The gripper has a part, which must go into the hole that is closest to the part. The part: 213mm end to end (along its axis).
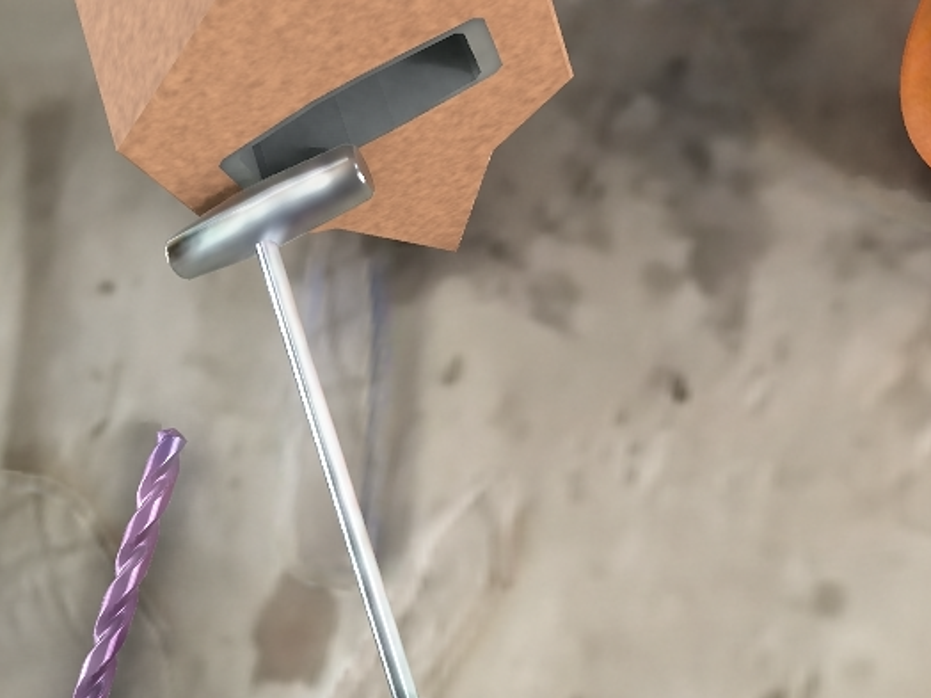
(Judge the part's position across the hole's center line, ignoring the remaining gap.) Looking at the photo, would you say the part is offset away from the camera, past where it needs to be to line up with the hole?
Yes
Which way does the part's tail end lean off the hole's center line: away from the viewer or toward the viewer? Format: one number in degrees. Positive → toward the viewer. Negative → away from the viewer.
-1
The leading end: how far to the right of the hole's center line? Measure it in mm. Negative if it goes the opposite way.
-20
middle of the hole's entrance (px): (358, 114)
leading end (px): (258, 188)
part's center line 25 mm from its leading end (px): (298, 313)
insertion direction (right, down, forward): [-0.29, -0.93, 0.23]
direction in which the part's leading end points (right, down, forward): [-0.30, -0.93, 0.22]
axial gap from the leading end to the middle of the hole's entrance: 2 mm
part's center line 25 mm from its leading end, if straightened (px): (297, 312)
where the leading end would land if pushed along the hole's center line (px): (255, 179)
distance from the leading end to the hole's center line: 22 mm
